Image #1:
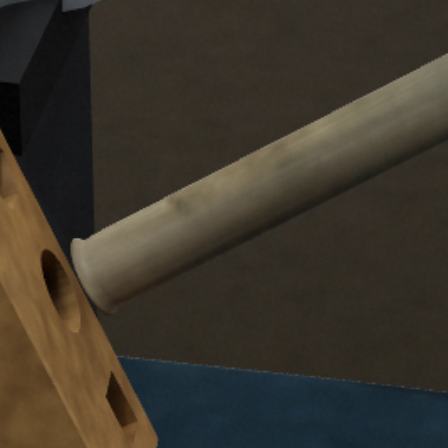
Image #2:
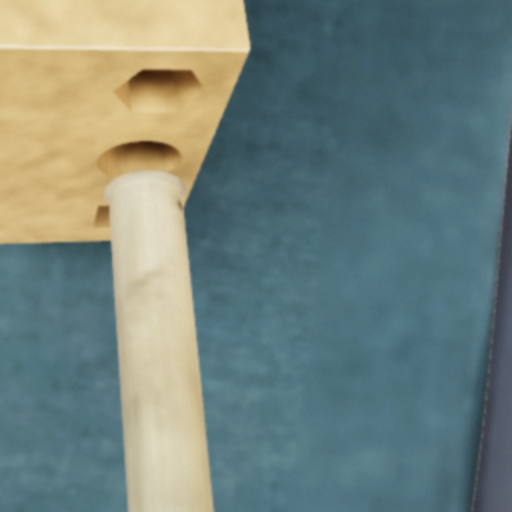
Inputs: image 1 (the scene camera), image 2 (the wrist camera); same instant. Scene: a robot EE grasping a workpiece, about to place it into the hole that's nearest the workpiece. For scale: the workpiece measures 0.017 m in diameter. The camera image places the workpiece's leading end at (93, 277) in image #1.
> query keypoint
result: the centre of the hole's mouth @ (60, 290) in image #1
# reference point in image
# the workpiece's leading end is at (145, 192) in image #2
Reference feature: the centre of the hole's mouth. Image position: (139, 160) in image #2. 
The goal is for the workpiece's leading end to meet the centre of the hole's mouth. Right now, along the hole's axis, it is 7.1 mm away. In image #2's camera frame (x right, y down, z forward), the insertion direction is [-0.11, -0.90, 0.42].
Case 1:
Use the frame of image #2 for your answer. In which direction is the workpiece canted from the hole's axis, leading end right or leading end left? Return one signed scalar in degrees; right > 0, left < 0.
+1
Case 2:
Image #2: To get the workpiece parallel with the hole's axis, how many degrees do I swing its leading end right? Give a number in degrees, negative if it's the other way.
-1
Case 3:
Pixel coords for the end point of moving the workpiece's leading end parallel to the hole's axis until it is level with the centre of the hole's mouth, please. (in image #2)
(142, 161)
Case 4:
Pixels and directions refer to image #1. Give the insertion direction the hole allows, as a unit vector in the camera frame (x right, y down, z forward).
[-0.90, 0.36, 0.22]
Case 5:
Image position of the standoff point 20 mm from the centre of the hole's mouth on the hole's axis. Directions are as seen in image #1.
(151, 254)
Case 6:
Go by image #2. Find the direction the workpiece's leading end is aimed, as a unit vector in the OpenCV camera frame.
[-0.10, -0.85, 0.52]
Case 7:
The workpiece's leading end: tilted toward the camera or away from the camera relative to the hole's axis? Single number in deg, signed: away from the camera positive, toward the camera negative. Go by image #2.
+6
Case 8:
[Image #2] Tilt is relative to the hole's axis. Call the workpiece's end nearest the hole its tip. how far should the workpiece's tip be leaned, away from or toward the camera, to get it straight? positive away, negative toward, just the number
-6°
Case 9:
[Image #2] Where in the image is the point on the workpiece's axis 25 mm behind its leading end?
(153, 302)
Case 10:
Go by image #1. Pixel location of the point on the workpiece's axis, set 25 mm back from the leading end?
(201, 222)
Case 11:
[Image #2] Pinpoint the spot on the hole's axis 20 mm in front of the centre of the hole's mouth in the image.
(147, 249)
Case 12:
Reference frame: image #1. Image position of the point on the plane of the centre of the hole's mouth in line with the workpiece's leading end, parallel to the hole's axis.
(61, 289)
